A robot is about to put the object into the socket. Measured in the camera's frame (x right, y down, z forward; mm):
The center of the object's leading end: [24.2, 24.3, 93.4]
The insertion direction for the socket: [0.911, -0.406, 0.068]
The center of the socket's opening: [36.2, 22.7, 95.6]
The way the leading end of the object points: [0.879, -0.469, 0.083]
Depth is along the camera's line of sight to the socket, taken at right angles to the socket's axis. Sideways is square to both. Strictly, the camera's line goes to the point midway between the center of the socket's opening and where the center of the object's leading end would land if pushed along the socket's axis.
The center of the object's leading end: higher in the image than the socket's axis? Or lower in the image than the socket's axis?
higher
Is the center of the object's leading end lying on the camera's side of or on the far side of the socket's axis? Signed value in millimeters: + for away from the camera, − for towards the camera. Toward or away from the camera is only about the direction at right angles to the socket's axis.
-3
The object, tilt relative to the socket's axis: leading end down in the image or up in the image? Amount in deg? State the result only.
up, 4.1 degrees
